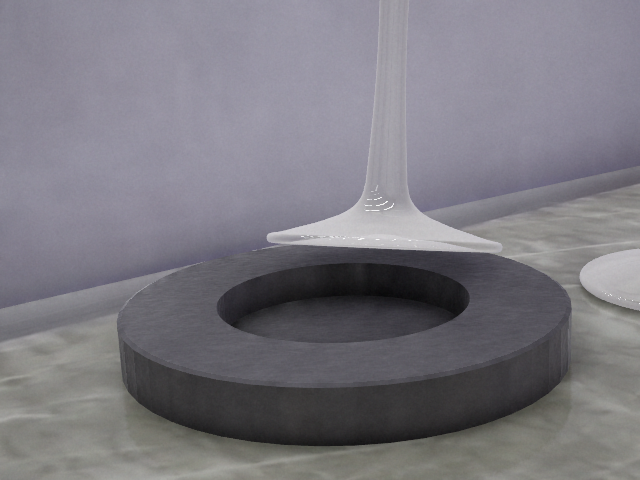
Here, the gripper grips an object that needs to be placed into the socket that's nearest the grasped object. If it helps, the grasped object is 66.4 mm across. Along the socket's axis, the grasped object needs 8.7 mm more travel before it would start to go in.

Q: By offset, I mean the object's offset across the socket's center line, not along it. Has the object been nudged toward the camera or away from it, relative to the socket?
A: Away from it

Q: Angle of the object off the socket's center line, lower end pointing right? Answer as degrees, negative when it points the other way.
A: -4.7

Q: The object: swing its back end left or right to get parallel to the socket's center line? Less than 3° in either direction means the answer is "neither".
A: Left

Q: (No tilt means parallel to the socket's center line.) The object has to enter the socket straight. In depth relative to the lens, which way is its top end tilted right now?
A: Away from the lens

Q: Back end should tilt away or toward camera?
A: toward

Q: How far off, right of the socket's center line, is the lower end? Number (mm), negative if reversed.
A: 11.8

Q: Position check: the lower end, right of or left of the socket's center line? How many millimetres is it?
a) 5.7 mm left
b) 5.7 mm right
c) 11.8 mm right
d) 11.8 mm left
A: c
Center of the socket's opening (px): (342, 298)
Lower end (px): (383, 247)
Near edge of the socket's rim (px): (341, 342)
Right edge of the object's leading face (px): (501, 253)
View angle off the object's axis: 89.4°
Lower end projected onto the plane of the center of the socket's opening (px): (384, 277)
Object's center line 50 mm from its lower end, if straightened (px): (378, 70)
